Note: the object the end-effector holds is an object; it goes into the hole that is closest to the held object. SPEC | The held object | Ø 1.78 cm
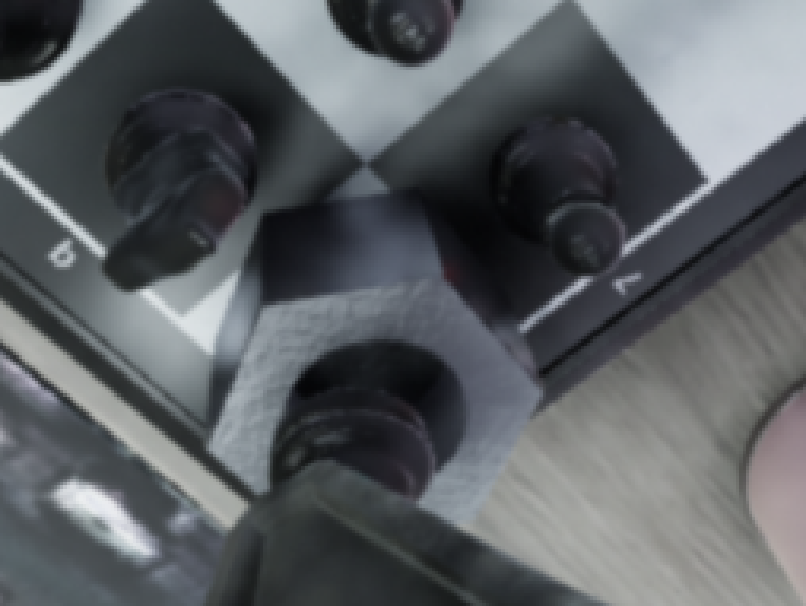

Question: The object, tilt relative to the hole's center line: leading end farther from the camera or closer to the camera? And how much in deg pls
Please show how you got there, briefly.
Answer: Leading end at (348, 442)
10 mm back along its center line: (355, 512)
If it were straight, that would be at (354, 497)
The difference has a component of 16.5 px farther from the camera
At about 7.79 px/mm, that's 16.5 / 7.79 = 2.1 mm
Its rear end leans asin(2.1 / 10) = 12° that way, so its leading end points closer to the camera
=> 12° closer
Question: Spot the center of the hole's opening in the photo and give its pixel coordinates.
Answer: (376, 420)
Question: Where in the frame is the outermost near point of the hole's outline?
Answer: (366, 339)
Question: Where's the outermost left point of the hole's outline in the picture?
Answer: (282, 432)
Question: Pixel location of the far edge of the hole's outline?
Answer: (384, 495)
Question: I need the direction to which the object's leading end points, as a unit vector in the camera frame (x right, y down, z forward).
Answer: [-0.12, -0.64, 0.76]
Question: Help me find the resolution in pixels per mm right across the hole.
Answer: 8.8
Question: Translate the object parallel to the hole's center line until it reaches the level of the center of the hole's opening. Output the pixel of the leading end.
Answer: (346, 424)
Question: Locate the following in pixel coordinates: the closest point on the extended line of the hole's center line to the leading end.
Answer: (378, 438)
